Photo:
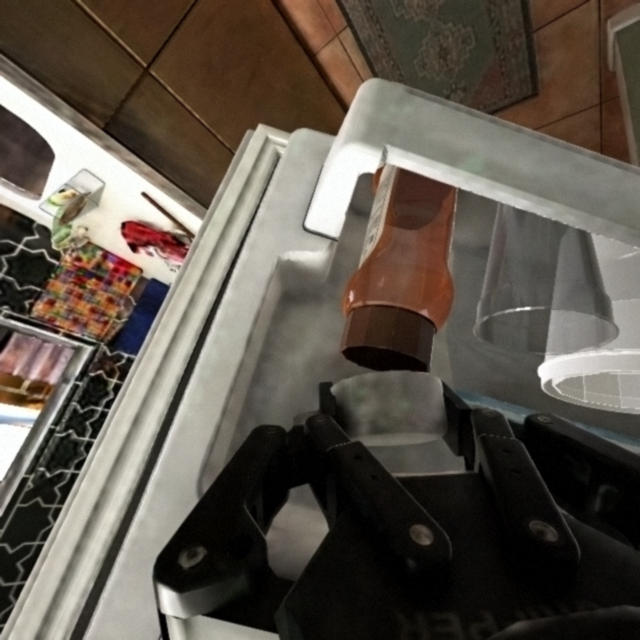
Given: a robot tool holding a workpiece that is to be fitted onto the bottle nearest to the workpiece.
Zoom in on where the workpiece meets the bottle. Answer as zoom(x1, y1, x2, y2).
zoom(270, 270, 490, 490)
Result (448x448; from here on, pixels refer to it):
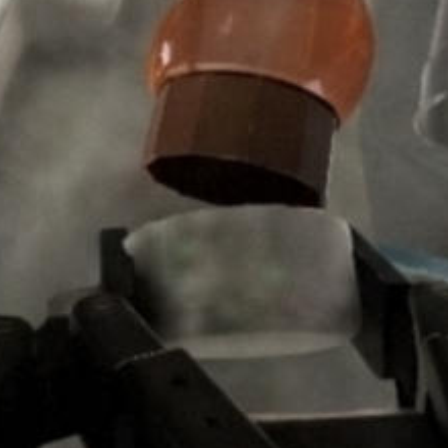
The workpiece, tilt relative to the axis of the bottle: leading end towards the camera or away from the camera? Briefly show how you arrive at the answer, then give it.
If it were straight, the workpiece would be seen about 79° from end-on
It's seen about 74° from end-on
Its rear end leans 79 - 74 = 5° towards the camera, so its leading end points away from the camera
So: Away
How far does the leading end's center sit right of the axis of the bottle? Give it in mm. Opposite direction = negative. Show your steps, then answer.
Leading end at (232, 241), bottle at (229, 186)
Gap along the axis ≈ 14.2 mm
Pushed straight on, it lands at (241, 186)
Its miss has a component of 11.8 px right
Scale that way ≈ 4.02 px/mm
Offset = 11.8 / 4.02 = 2.9 mm
So: 2.9
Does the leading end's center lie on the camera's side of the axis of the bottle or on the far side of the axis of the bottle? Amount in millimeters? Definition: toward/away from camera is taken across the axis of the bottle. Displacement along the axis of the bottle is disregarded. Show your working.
Leading end at (232, 241), bottle at (229, 186)
Gap along the axis ≈ 14.2 mm
Pushed straight on, it lands at (241, 186)
Its miss has a component of 2.8 px towards the camera
Scale that way ≈ 1.05 px/mm
Offset = 2.8 / 1.05 = 2.7 mm
So: Camera's side, 2.7 mm
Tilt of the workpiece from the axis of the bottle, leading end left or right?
Left
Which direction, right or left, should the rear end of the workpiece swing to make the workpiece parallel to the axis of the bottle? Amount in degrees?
Left, 16 deg
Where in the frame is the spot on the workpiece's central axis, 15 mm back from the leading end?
(240, 304)
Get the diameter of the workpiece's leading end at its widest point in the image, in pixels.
227 px
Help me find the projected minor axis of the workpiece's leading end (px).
63 px
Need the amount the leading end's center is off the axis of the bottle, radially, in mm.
4.0 mm
